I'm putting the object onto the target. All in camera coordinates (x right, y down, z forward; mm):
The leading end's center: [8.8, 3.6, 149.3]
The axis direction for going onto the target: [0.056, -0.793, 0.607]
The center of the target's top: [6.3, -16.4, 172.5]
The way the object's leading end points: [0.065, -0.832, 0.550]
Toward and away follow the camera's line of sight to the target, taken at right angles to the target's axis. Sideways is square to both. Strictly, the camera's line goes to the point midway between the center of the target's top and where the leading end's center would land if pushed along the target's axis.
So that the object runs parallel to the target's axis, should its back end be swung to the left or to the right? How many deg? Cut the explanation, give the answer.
1 deg right
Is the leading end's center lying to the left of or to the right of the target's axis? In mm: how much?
4.2 mm right
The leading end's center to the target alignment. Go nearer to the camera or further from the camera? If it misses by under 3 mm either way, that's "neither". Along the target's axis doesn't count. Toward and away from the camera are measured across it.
Further
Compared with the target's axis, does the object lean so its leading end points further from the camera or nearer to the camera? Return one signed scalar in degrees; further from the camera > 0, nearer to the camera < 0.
-4
